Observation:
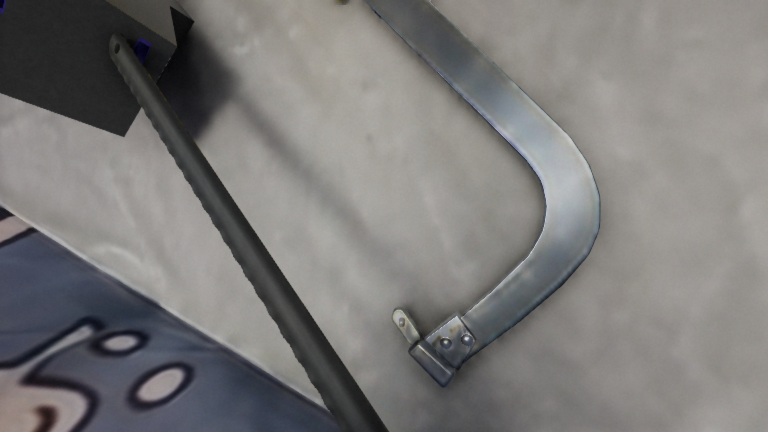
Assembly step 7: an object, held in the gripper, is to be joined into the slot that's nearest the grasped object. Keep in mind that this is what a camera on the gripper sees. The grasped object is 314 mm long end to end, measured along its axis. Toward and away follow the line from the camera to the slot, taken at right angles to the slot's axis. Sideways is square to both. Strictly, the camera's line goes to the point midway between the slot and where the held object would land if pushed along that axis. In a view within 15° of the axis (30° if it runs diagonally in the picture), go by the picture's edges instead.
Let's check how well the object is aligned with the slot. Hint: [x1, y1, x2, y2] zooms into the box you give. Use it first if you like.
[30, 0, 170, 140]
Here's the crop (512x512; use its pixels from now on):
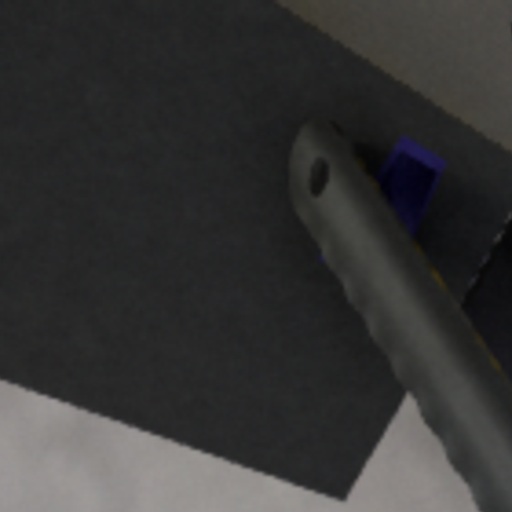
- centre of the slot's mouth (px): (395, 217)
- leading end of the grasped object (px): (299, 142)
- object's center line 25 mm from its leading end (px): (389, 282)
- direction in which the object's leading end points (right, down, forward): [-0.63, -0.73, 0.28]
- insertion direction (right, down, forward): [-0.47, -0.71, 0.52]
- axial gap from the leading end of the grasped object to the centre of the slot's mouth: 0.0012 m
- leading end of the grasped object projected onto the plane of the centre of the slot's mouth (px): (300, 138)
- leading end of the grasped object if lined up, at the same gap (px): (395, 221)
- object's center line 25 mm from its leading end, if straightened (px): (284, 243)
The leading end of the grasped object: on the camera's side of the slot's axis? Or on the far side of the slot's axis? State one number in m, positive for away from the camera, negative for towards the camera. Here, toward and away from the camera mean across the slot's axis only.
-0.0048
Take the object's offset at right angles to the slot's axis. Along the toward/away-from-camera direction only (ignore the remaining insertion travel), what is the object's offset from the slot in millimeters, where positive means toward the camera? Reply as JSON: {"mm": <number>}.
{"mm": 4.8}
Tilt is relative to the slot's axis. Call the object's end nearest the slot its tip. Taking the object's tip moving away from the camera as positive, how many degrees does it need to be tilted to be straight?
3°
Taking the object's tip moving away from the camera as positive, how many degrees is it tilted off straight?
-3°
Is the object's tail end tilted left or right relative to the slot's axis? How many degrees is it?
17 degrees right
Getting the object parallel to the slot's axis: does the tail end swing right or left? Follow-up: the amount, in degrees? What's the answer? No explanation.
17 degrees left
